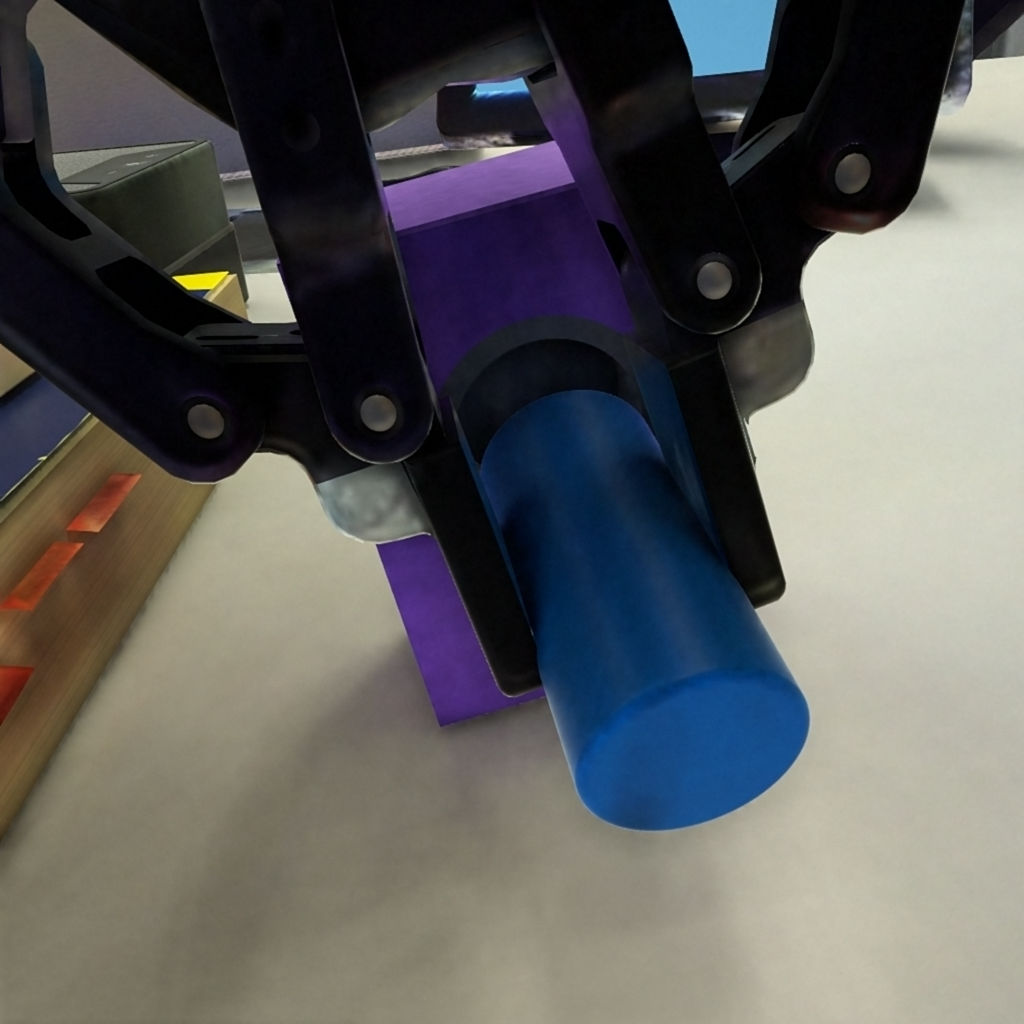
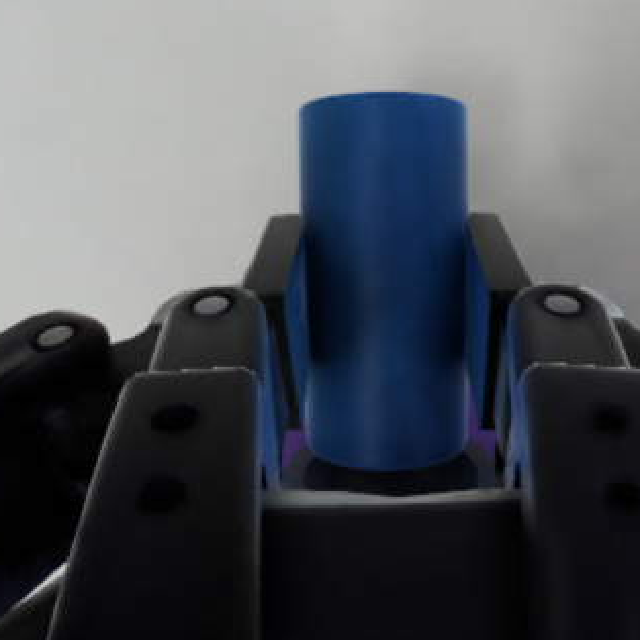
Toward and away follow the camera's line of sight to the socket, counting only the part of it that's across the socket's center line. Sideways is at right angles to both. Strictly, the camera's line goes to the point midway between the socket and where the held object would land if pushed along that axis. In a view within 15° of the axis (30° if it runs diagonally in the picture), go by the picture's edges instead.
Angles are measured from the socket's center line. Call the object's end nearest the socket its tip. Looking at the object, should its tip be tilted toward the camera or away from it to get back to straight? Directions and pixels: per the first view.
away
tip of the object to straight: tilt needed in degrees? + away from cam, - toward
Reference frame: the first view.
+10.9°
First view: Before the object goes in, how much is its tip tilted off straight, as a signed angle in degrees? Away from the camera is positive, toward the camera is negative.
-10.9°
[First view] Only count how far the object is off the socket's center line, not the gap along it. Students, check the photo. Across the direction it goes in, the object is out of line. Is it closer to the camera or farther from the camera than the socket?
Farther
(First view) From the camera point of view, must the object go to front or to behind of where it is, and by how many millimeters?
To front, 4.9 mm
